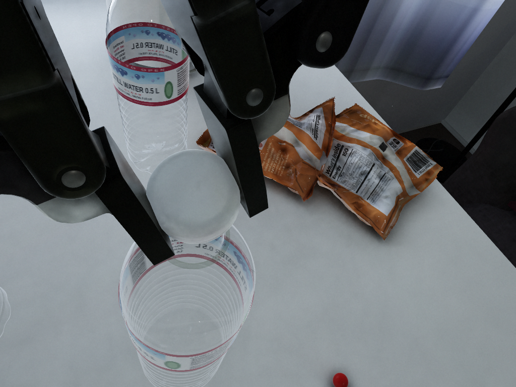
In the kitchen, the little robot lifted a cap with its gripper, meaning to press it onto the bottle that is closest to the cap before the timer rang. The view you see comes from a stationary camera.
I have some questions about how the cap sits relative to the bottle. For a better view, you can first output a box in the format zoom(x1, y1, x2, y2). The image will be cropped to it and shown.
zoom(110, 160, 270, 320)
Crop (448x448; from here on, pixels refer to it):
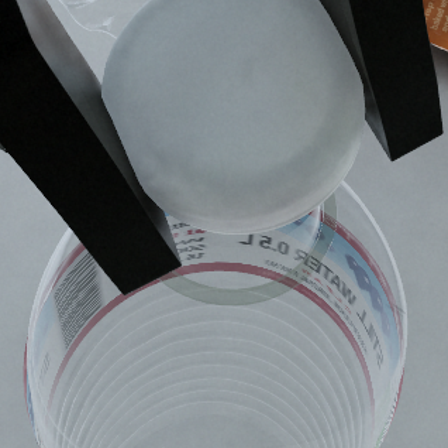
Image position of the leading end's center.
x=243, y=113
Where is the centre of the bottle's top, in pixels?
x=237, y=167
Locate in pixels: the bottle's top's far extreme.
x=243, y=95
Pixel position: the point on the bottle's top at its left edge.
x=146, y=162
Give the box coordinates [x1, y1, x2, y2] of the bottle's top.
[146, 95, 326, 248]
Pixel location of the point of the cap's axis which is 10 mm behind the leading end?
x=232, y=88
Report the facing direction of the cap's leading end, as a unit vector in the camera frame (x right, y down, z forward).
[-0.06, 0.28, 0.96]
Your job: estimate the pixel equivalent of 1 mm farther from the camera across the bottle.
6.8
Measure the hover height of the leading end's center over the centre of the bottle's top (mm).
12.1
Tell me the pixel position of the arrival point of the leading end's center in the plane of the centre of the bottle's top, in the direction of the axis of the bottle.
x=239, y=167
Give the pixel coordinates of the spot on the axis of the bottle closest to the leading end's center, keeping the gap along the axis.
x=241, y=113
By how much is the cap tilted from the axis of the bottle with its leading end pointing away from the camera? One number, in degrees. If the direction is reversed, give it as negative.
20
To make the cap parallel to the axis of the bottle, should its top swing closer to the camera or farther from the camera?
Farther
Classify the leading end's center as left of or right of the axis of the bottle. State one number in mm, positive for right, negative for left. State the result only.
0.2
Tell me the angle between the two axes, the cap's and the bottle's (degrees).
21
